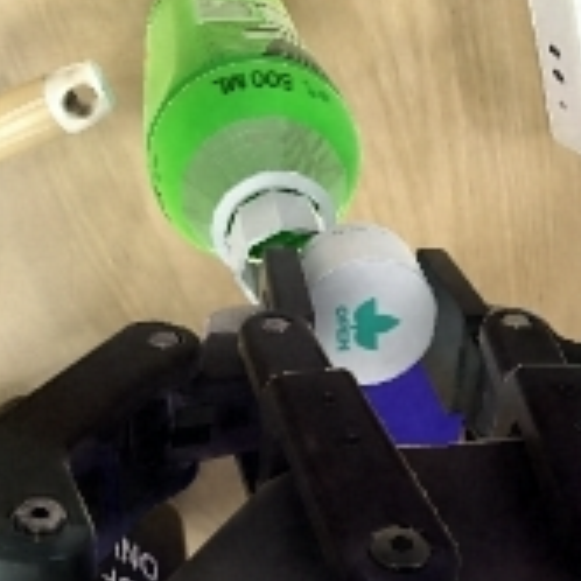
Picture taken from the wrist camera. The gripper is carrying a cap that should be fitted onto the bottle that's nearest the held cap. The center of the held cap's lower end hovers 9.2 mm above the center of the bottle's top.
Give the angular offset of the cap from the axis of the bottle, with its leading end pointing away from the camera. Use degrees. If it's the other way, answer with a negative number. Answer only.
11.3
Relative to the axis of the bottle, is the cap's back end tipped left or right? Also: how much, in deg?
Left, 1.8°
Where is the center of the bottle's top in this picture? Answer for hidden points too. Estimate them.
[286, 269]
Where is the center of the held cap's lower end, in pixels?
[352, 282]
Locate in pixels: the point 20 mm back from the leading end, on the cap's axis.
[367, 324]
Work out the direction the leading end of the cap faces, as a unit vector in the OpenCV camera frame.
[0.01, -0.22, 0.98]
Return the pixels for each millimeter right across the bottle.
4.3
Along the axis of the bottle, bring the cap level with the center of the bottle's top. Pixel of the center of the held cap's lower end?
[343, 260]
